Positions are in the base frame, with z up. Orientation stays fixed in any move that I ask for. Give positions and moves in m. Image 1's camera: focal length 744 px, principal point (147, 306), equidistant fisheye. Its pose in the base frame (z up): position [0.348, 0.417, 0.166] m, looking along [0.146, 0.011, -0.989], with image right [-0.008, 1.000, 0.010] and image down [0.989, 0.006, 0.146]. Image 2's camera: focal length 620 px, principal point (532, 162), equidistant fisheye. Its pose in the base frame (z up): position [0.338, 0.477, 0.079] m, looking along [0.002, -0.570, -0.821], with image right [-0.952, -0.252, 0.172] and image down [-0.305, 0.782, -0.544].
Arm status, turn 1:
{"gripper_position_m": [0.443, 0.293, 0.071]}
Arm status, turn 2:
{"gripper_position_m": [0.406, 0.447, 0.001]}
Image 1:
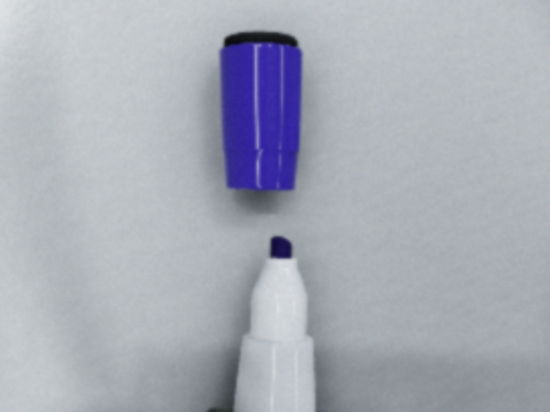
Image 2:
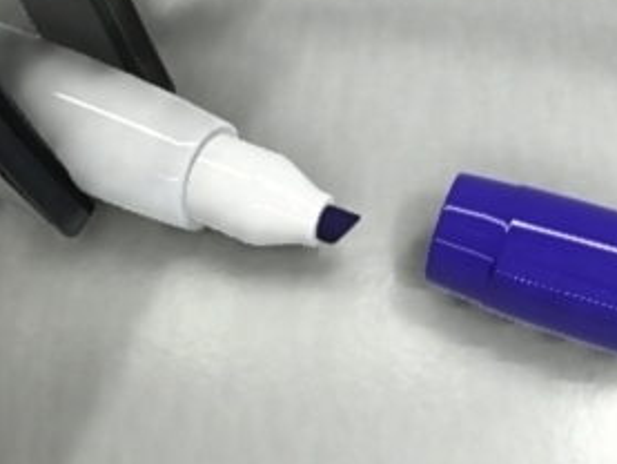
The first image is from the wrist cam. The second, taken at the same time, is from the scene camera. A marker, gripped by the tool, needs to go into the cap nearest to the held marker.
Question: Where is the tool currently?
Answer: [0.406, 0.447, 0.001]
